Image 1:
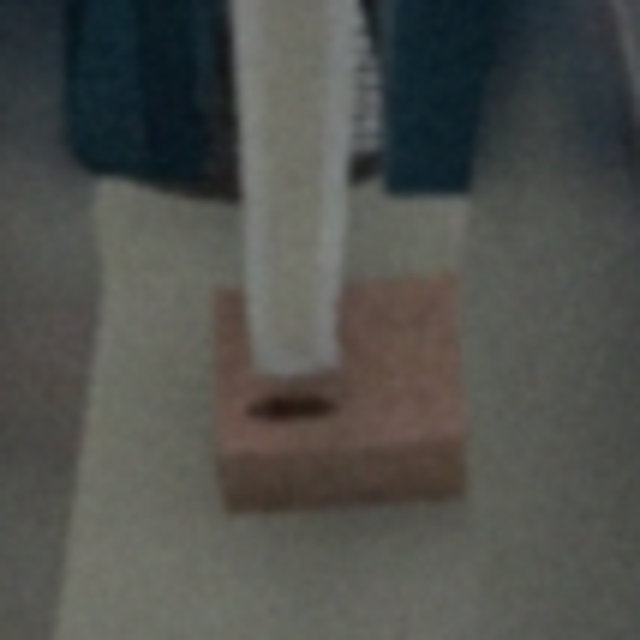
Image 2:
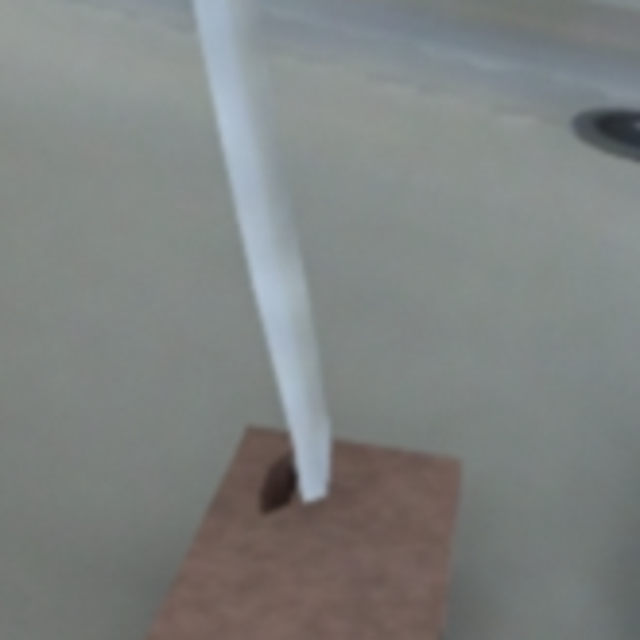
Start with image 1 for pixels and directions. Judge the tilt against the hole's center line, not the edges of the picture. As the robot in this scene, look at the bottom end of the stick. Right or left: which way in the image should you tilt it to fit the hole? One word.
right
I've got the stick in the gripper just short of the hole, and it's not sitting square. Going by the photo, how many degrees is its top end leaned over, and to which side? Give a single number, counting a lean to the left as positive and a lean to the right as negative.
-2.6°
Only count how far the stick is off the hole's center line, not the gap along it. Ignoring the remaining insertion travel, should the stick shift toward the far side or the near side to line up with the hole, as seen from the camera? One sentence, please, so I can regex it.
It should shift toward the near side.
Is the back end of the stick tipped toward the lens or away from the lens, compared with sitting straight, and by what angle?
Toward the lens, 10.0°
